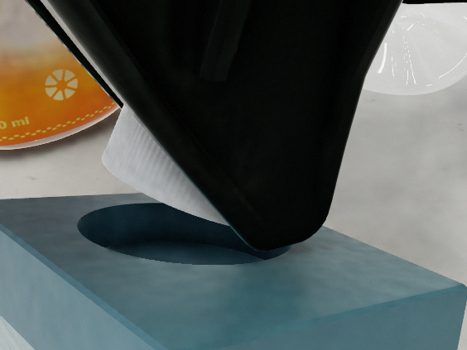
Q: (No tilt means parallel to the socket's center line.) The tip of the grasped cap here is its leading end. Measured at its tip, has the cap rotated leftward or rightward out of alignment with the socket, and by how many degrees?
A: Leftward, 16°
